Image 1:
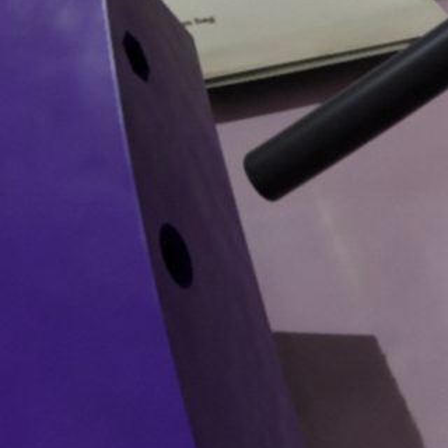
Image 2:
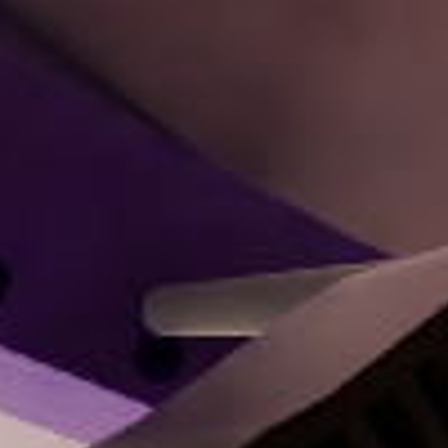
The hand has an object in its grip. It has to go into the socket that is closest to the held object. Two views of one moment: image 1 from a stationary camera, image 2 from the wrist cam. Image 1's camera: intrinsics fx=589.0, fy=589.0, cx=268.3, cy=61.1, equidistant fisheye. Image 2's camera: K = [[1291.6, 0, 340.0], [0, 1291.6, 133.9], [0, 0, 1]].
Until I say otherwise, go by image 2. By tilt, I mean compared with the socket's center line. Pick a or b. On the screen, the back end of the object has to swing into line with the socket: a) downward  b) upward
b
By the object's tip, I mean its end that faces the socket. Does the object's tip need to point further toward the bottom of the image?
Yes
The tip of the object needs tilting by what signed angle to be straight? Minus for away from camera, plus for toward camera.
+12°
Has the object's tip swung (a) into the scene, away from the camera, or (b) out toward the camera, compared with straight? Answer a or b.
a
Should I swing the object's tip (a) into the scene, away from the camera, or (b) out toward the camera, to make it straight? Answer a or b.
b
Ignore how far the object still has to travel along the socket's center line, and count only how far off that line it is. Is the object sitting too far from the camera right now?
No
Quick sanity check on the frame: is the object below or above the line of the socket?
Above
